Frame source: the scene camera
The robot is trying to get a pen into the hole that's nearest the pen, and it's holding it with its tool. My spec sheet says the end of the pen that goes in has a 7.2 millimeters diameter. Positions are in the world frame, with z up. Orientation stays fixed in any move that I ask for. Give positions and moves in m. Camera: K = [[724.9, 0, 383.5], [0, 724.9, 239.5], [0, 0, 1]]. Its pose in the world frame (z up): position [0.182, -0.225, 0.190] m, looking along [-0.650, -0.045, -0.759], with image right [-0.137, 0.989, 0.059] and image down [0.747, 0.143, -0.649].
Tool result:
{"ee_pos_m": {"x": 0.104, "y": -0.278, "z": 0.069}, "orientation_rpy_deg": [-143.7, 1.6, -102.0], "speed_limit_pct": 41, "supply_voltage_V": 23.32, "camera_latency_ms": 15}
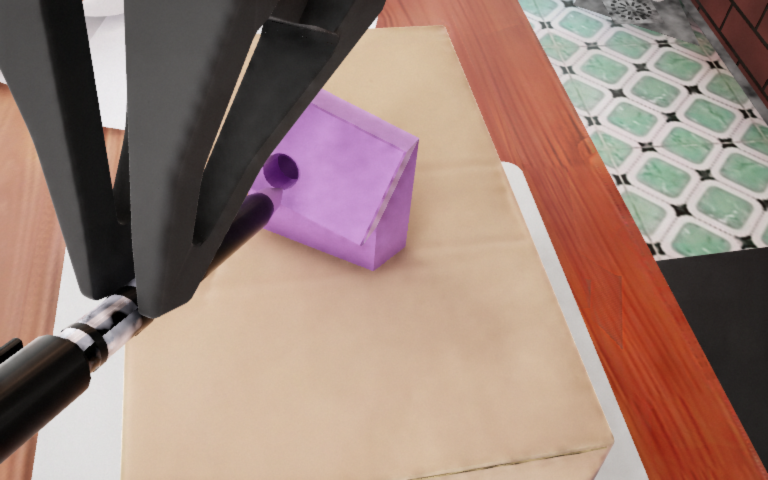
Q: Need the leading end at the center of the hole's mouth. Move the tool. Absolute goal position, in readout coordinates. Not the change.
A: {"x": 0.101, "y": -0.279, "z": 0.073}
